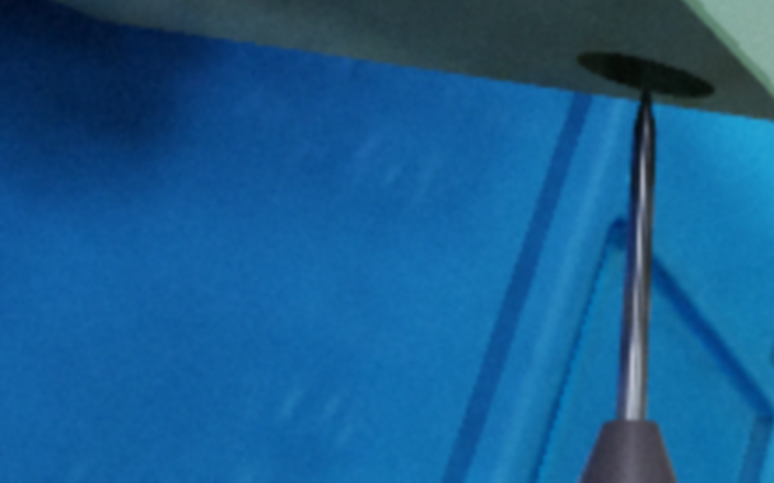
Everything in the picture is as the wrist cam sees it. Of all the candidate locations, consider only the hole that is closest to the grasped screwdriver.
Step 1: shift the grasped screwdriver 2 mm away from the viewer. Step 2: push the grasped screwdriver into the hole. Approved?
Not yet. That move goes the wrong way. Swing the grasped screwdriver's back end 11° to the left and 16° away from the viewer, pivoting on its leading end. Move the grasped screwdriver 2 mm toward the viewer. Then push it straight in.
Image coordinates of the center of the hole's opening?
[645, 75]
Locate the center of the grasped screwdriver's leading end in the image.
[646, 90]
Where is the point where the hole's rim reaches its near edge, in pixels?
[649, 59]
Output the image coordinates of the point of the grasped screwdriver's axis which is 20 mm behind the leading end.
[633, 366]
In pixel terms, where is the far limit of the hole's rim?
[641, 90]
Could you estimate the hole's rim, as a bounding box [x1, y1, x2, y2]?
[575, 52, 714, 97]
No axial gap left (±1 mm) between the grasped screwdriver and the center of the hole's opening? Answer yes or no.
yes
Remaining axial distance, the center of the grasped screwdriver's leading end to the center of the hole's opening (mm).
1 mm
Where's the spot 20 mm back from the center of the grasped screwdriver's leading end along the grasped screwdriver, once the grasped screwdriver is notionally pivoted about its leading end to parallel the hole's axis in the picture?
[575, 368]
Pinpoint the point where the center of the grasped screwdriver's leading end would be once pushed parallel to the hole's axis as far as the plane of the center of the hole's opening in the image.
[648, 81]
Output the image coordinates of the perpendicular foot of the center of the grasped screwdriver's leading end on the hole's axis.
[642, 85]
